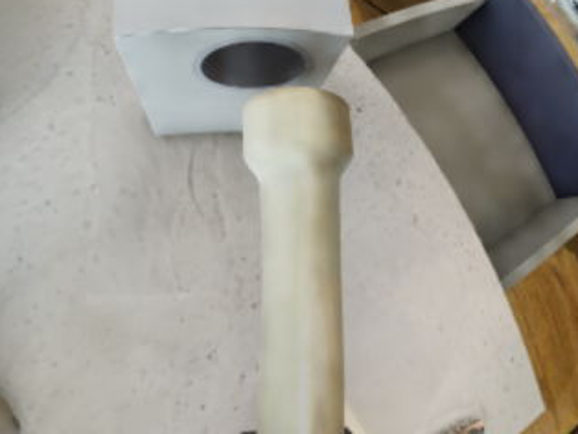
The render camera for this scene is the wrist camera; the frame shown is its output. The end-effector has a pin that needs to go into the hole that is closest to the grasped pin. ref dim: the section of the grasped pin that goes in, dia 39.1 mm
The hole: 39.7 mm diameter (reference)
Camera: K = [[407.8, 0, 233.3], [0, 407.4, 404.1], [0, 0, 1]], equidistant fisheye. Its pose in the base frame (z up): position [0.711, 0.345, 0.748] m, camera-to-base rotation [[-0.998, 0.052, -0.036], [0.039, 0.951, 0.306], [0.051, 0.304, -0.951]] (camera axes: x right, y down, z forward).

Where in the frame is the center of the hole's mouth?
[253, 66]

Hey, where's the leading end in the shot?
[296, 105]

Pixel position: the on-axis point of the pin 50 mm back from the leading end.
[301, 234]

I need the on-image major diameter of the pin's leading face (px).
105 px

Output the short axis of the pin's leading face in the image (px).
40 px

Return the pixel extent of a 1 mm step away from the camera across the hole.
1.2

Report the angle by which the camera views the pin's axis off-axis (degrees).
66°

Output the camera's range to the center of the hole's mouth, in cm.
17.3 cm

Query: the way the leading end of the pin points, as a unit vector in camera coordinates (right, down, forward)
[-0.03, -0.95, -0.30]

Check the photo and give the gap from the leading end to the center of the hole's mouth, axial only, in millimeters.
20 mm

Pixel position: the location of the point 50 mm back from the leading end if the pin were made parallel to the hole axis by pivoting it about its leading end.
[303, 234]

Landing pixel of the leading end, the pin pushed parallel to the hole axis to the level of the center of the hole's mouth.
[292, 62]

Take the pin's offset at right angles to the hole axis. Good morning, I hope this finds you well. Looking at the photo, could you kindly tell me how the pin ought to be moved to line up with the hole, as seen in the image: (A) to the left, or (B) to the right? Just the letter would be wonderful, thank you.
A

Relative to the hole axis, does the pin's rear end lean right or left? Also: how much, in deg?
Left, 1°

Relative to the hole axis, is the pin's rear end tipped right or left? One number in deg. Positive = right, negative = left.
-1

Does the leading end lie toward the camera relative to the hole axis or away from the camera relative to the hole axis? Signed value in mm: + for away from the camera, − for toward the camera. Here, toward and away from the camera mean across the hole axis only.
-3

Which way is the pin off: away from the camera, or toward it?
toward

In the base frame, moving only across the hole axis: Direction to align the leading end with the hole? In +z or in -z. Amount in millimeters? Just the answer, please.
-z, 5 mm

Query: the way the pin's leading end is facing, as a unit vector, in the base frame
[-0.01, -1.00, 0.00]

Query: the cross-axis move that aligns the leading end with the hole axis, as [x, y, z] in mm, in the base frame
[14.1, 0.0, -5.1]

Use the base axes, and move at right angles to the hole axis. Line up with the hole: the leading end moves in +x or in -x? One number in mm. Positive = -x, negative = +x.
-14

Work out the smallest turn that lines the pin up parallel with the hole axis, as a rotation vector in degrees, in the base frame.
[0, 0, 1]
